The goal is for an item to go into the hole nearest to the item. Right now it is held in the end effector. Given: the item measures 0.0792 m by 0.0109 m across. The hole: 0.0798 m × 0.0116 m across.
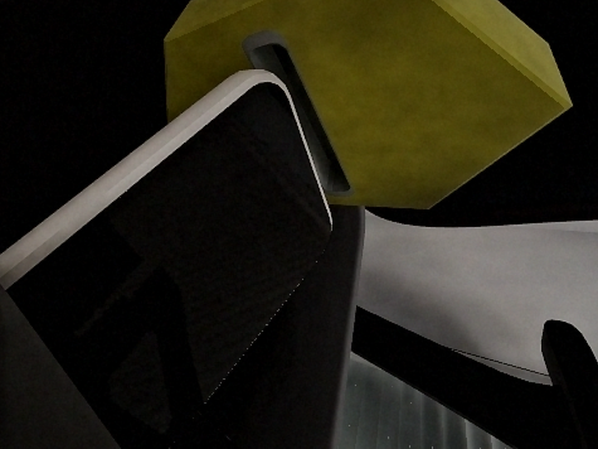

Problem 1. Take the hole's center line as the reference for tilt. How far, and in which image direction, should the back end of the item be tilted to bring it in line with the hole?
25° to the right
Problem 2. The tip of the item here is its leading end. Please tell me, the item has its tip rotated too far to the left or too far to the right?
Too far to the right.
